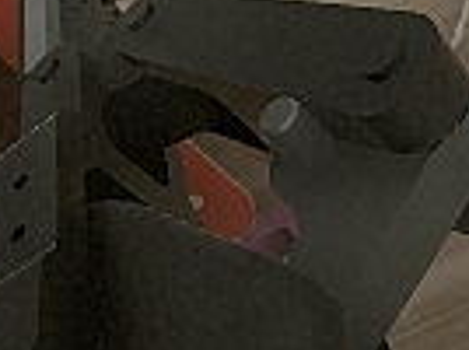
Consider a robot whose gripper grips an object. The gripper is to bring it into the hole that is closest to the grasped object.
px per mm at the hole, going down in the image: 4.0
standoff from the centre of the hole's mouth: 11.7 mm
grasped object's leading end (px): (237, 232)
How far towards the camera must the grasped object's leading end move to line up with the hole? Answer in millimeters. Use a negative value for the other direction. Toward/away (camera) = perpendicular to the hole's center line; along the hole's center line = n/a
-1.5
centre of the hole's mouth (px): (262, 256)
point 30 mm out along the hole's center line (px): (189, 186)
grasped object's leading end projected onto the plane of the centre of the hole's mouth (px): (265, 258)
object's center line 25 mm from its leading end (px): (173, 174)
